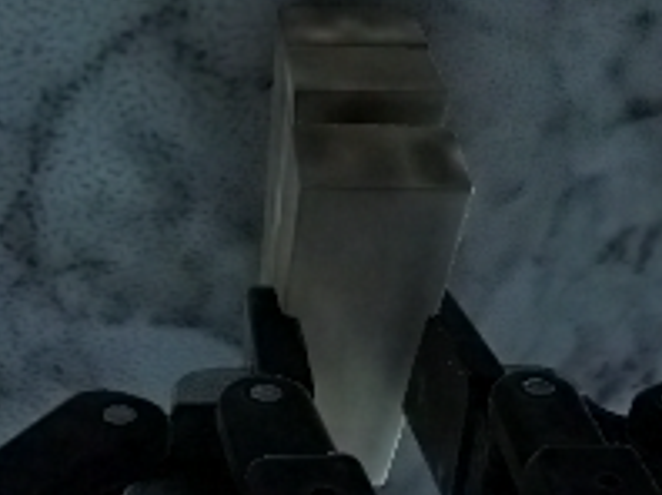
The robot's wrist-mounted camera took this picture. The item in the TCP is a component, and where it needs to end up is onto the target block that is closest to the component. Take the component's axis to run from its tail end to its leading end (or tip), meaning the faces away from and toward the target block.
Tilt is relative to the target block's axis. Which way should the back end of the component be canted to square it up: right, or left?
It should be canted right.
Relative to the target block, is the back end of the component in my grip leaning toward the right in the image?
No
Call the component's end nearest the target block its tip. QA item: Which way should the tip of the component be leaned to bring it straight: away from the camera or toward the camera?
The tip should be leaned 5° away from the camera.
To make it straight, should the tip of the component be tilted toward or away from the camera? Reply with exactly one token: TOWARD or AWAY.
AWAY
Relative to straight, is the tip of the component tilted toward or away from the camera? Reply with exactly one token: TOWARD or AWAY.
TOWARD
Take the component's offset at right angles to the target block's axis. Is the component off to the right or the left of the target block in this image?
The left
